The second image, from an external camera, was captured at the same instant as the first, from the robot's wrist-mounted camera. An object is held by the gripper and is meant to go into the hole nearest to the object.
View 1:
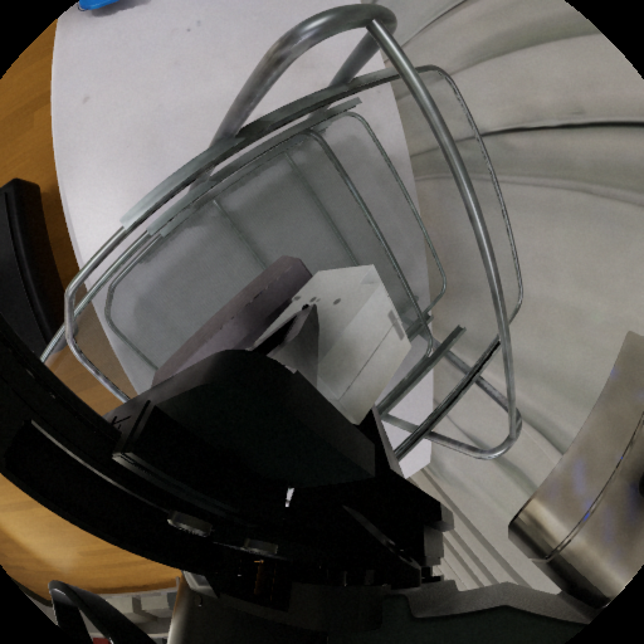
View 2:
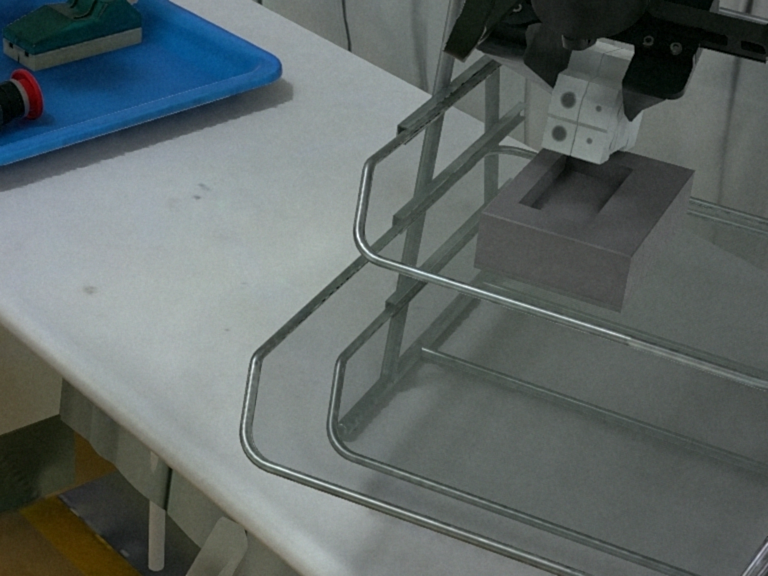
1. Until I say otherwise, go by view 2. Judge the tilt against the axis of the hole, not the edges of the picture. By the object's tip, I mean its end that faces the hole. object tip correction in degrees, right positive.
3
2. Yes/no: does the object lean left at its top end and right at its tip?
no
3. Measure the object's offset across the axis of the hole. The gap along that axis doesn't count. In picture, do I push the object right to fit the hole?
No
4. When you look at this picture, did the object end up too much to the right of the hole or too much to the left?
right
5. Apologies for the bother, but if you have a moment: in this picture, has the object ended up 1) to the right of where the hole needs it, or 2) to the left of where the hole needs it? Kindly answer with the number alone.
1
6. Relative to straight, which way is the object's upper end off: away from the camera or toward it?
Its upper end is off away from the camera.
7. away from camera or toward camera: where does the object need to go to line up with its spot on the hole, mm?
toward camera, 24.5 mm
